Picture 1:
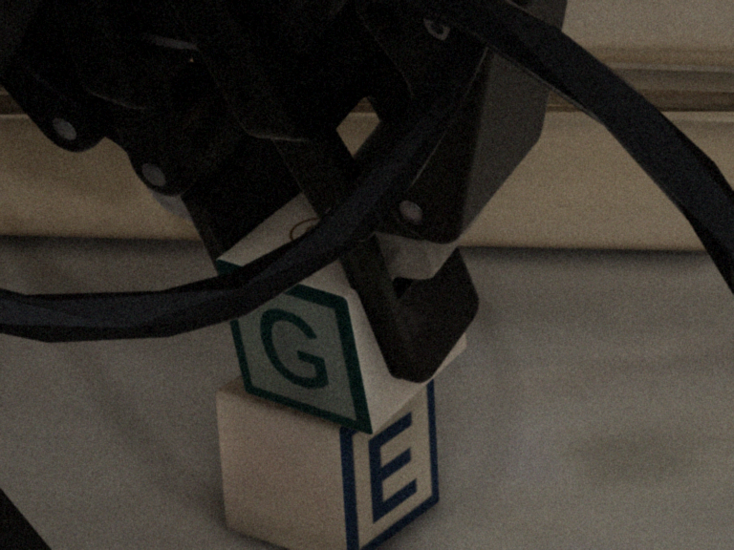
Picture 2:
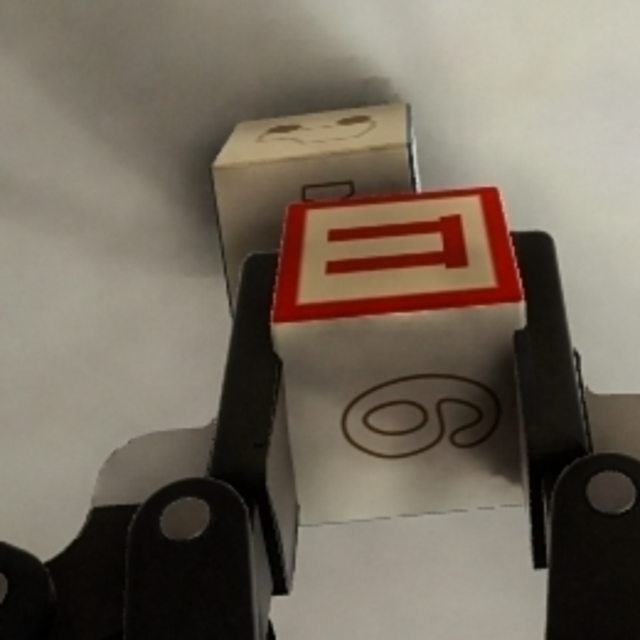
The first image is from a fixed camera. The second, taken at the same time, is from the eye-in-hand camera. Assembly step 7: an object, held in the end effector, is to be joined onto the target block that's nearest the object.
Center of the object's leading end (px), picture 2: (400, 285)
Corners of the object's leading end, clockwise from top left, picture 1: (243, 394), (342, 308), (469, 347), (371, 438)
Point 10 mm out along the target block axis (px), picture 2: (317, 275)
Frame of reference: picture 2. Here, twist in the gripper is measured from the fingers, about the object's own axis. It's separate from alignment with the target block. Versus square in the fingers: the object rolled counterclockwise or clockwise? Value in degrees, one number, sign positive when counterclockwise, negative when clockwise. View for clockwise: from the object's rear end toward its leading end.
0.2
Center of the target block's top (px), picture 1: (324, 376)
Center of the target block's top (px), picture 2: (322, 252)
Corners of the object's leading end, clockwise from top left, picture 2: (285, 201), (499, 183), (508, 365), (306, 383)
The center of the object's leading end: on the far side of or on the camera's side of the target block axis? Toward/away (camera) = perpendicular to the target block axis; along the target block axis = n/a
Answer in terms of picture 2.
Far side
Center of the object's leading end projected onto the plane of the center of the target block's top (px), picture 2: (400, 271)
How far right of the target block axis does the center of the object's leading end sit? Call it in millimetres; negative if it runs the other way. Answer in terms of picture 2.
11.9
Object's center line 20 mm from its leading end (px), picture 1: (339, 281)
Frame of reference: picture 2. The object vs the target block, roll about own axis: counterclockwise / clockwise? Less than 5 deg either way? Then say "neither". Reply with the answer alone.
neither
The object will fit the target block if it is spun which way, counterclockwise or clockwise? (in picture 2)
counterclockwise
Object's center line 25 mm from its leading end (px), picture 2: (405, 392)
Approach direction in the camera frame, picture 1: [0.05, 0.91, 0.41]
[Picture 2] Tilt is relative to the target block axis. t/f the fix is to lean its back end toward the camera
true
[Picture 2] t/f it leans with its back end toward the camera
false
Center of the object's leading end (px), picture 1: (356, 370)
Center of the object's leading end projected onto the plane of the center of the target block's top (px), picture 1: (358, 399)
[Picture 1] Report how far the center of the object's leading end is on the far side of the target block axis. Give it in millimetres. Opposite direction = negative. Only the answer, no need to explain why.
-10.4
